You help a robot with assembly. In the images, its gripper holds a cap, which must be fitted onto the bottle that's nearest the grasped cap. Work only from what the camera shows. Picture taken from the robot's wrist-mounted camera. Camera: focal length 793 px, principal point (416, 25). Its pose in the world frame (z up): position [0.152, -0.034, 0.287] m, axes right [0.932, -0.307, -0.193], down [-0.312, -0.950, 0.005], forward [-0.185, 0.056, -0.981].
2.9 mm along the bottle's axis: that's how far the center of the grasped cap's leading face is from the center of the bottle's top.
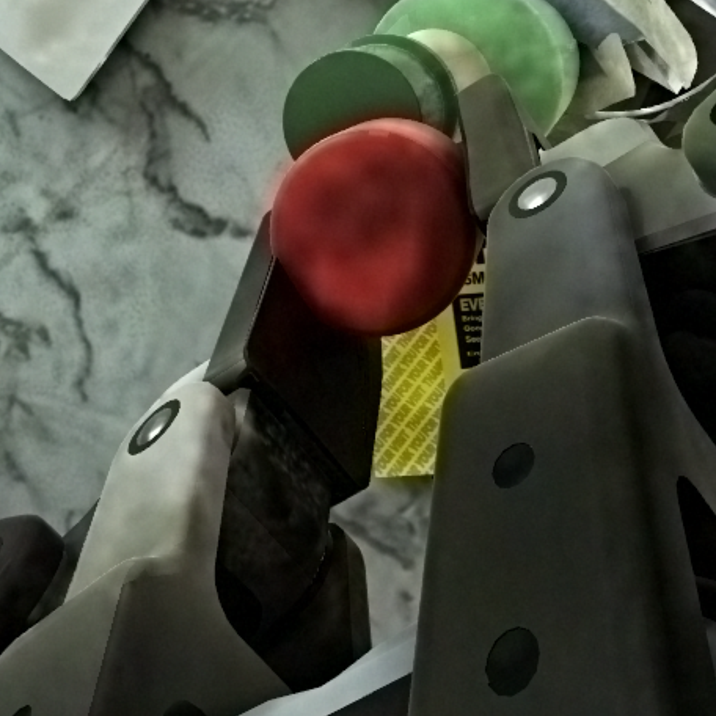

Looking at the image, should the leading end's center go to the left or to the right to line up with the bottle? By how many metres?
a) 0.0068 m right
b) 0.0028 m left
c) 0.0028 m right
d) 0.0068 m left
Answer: d

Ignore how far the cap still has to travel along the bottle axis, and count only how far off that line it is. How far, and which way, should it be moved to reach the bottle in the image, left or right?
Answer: 6.8 mm left

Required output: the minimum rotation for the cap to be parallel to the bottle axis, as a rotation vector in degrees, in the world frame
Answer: [0, 0, 0]

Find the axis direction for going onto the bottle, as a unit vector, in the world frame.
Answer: [0.00, 0.00, -1.00]

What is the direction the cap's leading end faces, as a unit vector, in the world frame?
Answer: [0.00, 0.00, -1.00]

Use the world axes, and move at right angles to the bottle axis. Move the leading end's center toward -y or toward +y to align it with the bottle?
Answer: +y

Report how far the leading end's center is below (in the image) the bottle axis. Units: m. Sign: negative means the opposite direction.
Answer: +0.0116

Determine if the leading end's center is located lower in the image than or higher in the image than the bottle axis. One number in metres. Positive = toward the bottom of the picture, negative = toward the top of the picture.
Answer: +0.0116
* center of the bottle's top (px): (350, 123)
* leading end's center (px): (392, 211)
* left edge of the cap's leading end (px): (301, 206)
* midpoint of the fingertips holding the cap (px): (417, 194)
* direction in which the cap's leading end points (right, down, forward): [0.19, 0.00, 0.98]
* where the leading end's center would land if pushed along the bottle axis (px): (397, 206)
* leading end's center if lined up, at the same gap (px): (344, 125)
